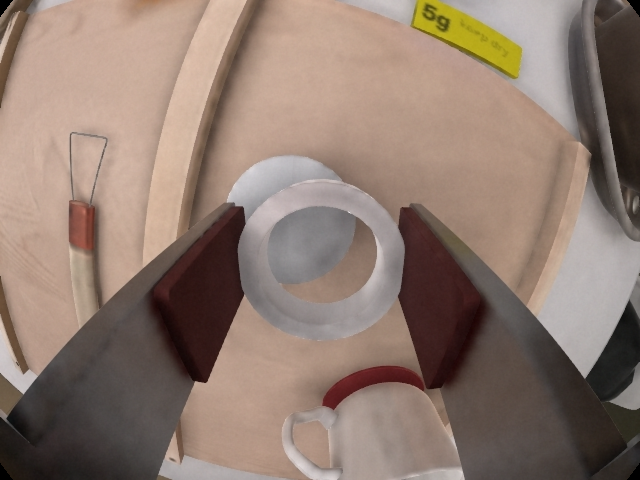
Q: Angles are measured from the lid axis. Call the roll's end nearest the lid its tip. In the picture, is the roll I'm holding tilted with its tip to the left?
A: No
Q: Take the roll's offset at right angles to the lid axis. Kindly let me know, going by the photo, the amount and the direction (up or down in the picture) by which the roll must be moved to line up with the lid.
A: Up, 5.7 mm
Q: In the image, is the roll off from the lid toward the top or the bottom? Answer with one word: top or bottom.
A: bottom
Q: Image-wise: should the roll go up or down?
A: Up
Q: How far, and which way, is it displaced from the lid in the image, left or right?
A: 11.0 mm right
